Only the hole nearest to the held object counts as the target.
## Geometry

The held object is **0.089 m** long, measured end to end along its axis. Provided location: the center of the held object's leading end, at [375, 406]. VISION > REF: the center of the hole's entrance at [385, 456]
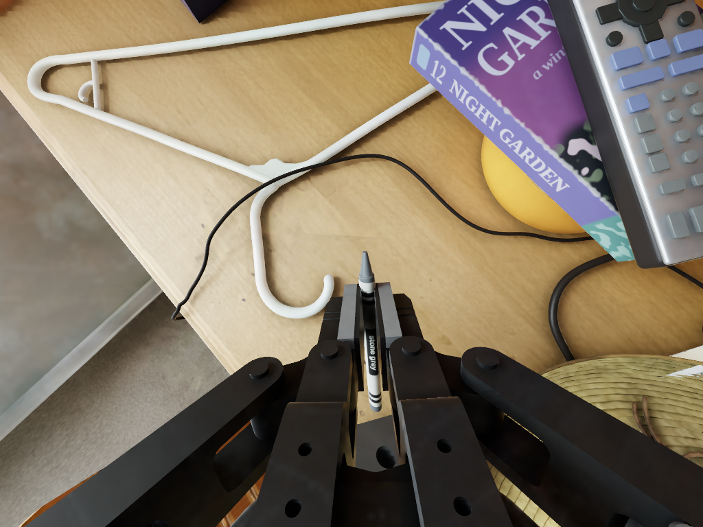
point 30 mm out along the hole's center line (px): [383, 413]
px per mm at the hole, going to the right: 1.9
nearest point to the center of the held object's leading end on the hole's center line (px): [383, 421]
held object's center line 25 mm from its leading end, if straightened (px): [372, 367]

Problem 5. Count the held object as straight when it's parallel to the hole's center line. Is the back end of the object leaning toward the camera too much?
Yes

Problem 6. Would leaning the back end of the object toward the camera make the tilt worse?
Yes

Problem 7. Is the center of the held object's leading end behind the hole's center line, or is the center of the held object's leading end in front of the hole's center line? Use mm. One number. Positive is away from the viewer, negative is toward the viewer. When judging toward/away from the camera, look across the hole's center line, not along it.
9.3
